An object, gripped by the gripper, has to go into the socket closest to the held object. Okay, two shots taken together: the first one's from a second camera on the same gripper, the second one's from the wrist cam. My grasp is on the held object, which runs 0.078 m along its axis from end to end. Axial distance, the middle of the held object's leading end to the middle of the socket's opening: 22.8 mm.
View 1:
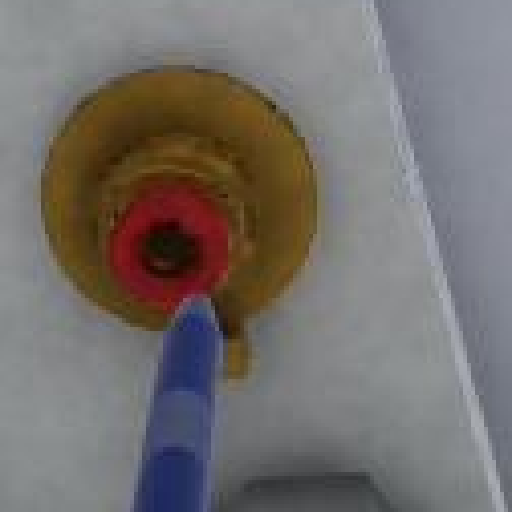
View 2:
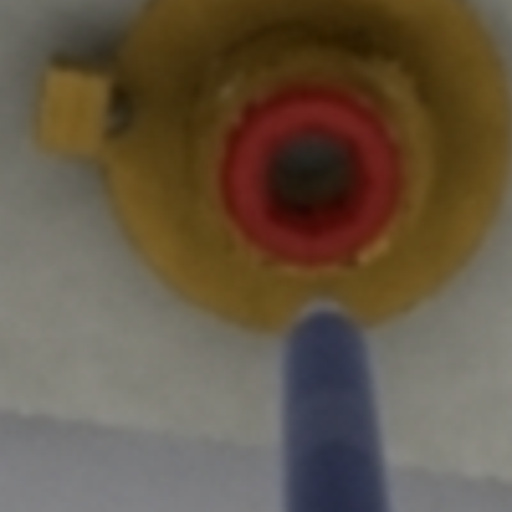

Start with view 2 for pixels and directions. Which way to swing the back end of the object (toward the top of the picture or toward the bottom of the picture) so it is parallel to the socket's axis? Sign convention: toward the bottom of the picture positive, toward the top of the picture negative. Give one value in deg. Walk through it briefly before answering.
Leading end at x=322, y=316
30 mm back along its center line: x=331, y=434
If it were straight, that would be at x=334, y=426
The difference has a component of 8.3 px toward the bottom of the picture
At about 12.42 px/mm, that's 8.3 / 12.42 = 0.7 mm
Its back end leans asin(0.7 / 30) = 1° that way, so its leading end points toward the top of the picture
So: -1
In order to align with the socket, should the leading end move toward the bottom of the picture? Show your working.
Leading end at x=322, y=316, socket at x=312, y=180
Gap along the axis ≈ 22.8 mm
Pushed straight in, it lands at x=315, y=252
Its miss has a component of 71.6 px toward the bottom of the picture
Scale that way ≈ 9.89 px/mm
Offset = 71.6 / 9.89 = 7.2 mm
So: no
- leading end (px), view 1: x=197, y=304
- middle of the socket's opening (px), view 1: x=166, y=253
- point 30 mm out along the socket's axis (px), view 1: x=141, y=352
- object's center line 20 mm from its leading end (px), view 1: x=186, y=380
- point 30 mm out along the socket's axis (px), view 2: x=320, y=258
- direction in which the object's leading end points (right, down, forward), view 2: [-0.02, -0.29, 0.96]
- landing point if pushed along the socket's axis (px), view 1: x=210, y=233
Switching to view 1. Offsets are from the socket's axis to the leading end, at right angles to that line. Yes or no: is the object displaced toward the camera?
Yes
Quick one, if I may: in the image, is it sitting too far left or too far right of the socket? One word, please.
right
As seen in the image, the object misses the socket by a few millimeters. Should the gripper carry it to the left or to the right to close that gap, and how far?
To the left, 5.6 mm
